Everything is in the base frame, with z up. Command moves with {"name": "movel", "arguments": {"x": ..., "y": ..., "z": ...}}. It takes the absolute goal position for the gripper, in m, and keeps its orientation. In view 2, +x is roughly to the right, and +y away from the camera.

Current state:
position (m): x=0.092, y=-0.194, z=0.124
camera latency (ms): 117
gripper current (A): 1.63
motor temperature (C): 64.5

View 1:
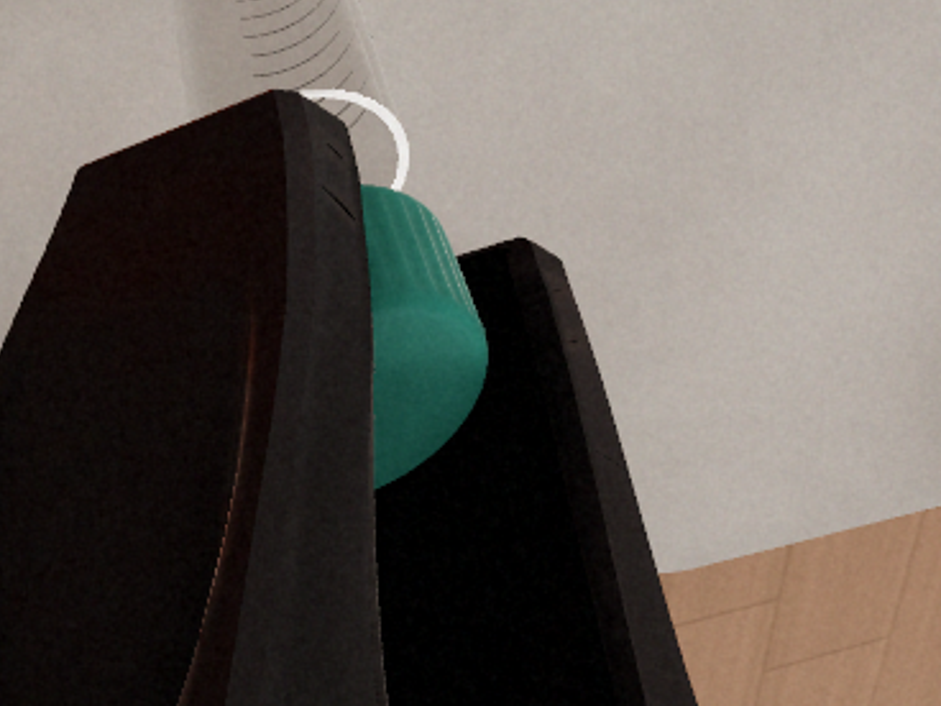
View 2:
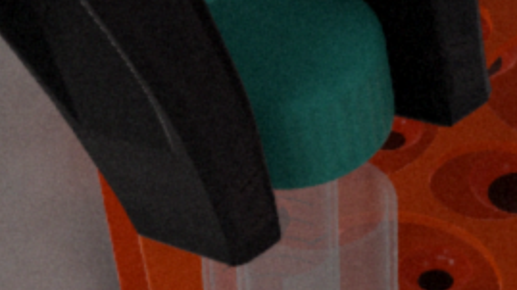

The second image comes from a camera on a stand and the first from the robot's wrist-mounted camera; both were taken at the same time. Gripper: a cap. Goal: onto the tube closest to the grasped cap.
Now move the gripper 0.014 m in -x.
{"name": "movel", "arguments": {"x": 0.078, "y": -0.194, "z": 0.124}}
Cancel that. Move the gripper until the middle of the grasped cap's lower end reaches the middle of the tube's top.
{"name": "movel", "arguments": {"x": 0.094, "y": -0.195, "z": 0.114}}
